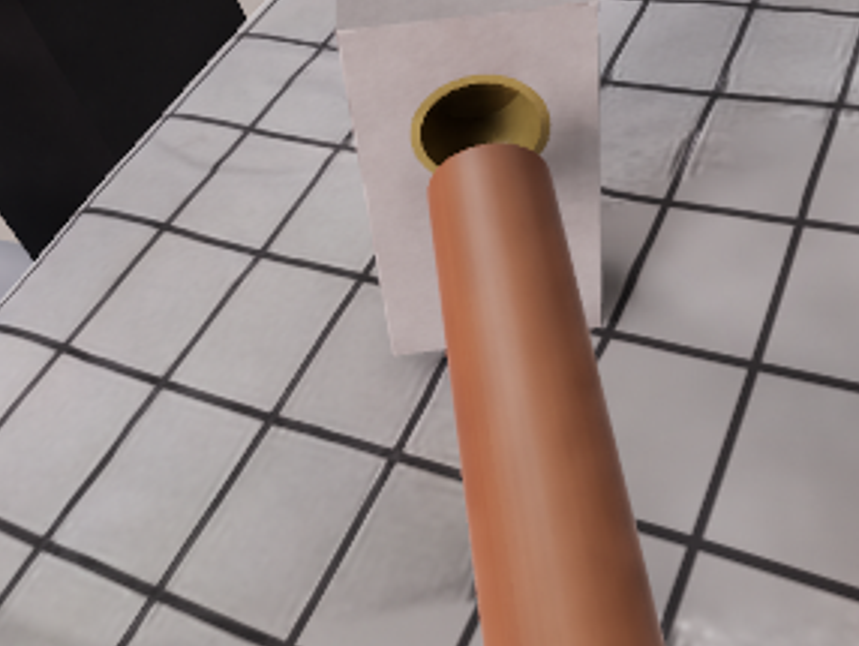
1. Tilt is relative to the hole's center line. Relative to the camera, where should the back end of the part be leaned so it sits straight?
Toward the camera
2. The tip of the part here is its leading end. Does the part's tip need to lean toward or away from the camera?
It needs to lean away from the camera.
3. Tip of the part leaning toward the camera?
Yes
